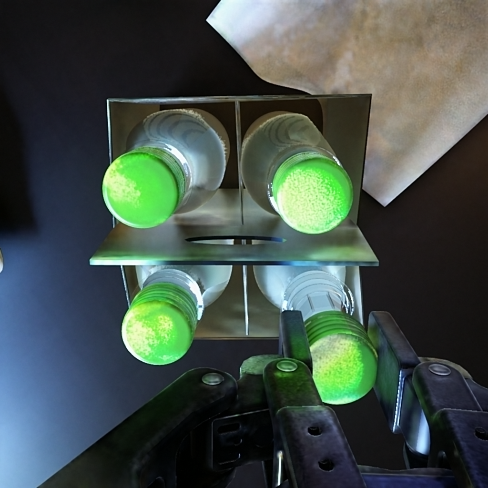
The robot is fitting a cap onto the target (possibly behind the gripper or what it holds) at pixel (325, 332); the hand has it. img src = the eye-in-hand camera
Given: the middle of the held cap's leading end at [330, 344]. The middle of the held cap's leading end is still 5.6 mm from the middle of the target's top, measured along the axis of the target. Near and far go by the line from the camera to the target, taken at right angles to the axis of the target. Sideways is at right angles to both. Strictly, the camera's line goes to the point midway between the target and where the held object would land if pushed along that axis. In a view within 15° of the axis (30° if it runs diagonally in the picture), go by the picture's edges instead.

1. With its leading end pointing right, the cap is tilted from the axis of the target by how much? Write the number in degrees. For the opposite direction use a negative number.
-1

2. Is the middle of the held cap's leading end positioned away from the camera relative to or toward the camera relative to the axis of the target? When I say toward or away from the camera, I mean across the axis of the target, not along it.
Away

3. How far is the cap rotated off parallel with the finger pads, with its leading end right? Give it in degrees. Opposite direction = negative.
-2

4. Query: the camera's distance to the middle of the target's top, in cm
18.0 cm

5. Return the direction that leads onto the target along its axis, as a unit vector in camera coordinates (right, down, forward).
[0.00, -0.28, 0.96]

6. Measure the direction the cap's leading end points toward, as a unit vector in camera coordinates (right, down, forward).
[-0.01, -0.27, 0.96]

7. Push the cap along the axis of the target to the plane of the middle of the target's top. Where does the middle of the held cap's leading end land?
[327, 336]

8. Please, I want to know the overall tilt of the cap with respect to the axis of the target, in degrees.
1°
